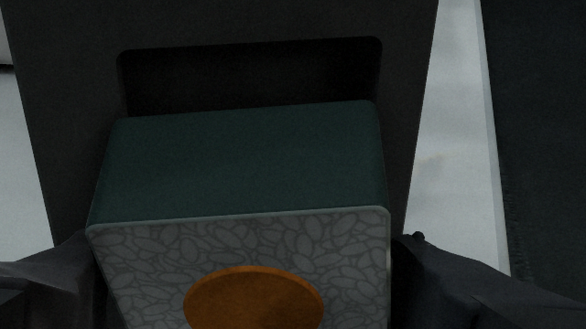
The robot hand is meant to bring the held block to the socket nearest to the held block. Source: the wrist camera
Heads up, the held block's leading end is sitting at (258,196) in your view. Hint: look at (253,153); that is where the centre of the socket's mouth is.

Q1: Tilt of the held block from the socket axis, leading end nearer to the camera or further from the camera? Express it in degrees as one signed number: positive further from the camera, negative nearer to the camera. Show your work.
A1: If it were straight, the held block would be seen about 39° from end-on
It's seen about 45° from end-on
Its back end leans 45 - 39 = 6° further from the camera, so its leading end points nearer to the camera
=> -6
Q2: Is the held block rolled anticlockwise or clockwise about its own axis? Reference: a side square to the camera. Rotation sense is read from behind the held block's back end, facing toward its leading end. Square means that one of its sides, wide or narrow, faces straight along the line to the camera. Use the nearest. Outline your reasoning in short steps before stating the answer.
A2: Across its leading end, its midline runs from (141,204) to (378,187)
Square to the camera, that would run from (139,190) to (377,201)
So it's rolled about 9° anticlockwise
=> anticlockwise
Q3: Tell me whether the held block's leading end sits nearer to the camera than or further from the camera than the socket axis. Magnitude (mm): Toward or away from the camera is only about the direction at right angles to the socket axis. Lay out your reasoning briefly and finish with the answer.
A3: Leading end at (258,196), socket at (253,153)
Gap along the axis ≈ 5.7 mm
Pushed straight in, it lands at (253,174)
Its miss has a component of 20.0 px further from the camera
Scale that way ≈ 5.1 px/mm
Offset = 20.0 / 5.1 = 3.9 mm
=> further, 3.9 mm
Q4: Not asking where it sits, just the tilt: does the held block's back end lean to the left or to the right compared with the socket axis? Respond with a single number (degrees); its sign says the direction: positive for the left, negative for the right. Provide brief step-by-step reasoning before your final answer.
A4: Leading end at (258,196)
20 mm back along its center line: (254,301)
If it were straight, that would be at (279,287)
The difference has a component of 28.4 px to the left
At about 7.48 px/mm, that's 28.4 / 7.48 = 3.8 mm
Its back end leans asin(3.8 / 20) = 11° that way, so its leading end points to the right
=> 11
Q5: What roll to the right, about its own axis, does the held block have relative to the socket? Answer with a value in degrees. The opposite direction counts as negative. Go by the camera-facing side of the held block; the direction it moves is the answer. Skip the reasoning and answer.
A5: -8
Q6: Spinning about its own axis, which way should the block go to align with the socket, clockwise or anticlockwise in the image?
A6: It should go clockwise.
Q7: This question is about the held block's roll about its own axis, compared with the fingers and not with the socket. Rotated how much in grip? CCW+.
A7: +12°
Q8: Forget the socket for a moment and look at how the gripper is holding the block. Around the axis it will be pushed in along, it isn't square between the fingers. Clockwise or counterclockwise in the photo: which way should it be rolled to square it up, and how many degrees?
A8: clockwise, 12 degrees
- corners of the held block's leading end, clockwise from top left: (110,112), (376,92), (379,264), (166,277)
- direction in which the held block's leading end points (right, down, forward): [0.01, -0.71, 0.71]
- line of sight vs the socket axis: 36°
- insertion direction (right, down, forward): [-0.17, -0.61, 0.78]
